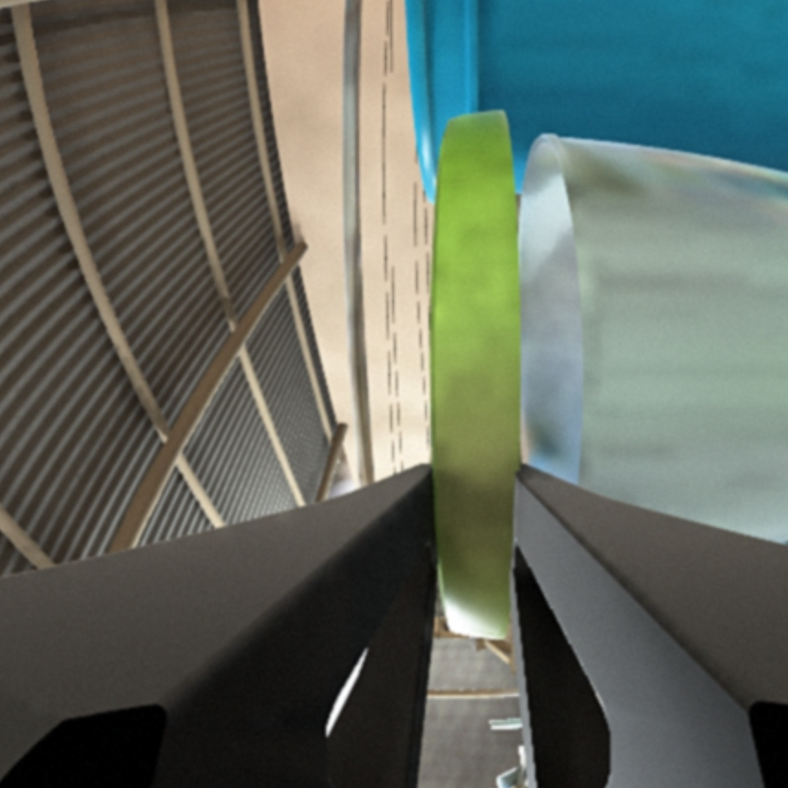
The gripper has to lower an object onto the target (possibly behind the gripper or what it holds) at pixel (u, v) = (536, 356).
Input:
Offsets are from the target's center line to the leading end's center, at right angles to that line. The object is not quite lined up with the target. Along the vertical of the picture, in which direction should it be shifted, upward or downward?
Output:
Upward

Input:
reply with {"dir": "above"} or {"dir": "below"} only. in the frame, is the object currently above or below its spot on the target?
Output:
{"dir": "below"}

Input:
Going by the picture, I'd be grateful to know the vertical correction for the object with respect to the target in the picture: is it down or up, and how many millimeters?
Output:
Up, 5 mm

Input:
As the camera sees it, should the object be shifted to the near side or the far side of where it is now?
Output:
the far side

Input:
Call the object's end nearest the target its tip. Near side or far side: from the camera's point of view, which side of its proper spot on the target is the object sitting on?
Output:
Near side
